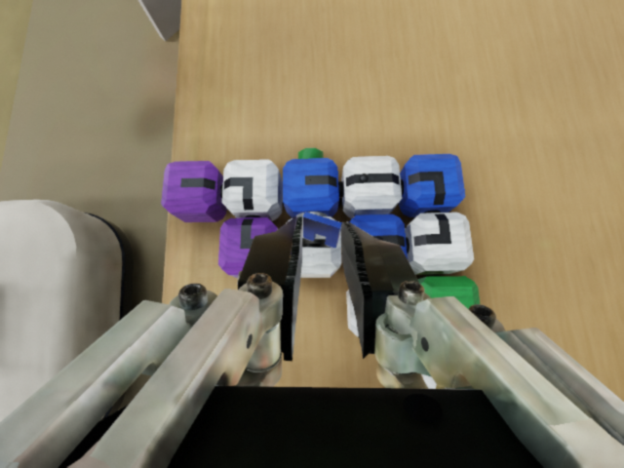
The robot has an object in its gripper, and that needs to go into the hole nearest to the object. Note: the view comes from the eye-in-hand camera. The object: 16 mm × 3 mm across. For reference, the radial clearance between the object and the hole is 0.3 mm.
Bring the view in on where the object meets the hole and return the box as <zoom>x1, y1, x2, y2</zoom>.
<zoom>270, 210, 370, 310</zoom>
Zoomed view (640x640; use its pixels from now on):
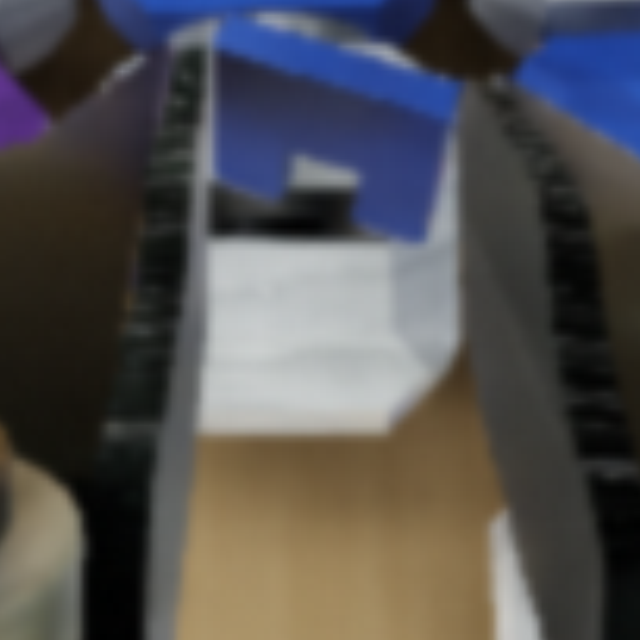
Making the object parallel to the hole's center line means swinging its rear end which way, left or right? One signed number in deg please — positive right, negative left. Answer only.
-3
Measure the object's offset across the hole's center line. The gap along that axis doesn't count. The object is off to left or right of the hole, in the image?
Right
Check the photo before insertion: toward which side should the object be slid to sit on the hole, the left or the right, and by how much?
The left, 4 mm
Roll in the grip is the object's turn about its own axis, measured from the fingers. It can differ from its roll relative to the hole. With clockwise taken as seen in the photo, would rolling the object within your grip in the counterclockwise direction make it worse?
No
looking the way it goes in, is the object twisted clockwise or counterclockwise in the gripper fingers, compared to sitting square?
clockwise
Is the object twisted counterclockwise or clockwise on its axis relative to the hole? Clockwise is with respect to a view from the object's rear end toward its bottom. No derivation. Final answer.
clockwise
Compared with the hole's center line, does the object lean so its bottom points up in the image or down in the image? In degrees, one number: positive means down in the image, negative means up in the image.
13
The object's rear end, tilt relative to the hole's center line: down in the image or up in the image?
up
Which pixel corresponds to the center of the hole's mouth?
(266, 212)
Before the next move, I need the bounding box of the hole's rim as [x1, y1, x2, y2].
[154, 186, 378, 238]
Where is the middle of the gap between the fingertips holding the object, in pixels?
(323, 115)
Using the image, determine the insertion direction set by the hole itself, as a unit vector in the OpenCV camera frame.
[0.03, 0.22, 0.97]
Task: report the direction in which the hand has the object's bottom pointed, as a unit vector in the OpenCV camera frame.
[-0.02, 0.44, 0.90]
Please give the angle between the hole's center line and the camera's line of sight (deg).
11 degrees
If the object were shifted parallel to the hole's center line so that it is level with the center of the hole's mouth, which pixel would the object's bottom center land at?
(322, 220)
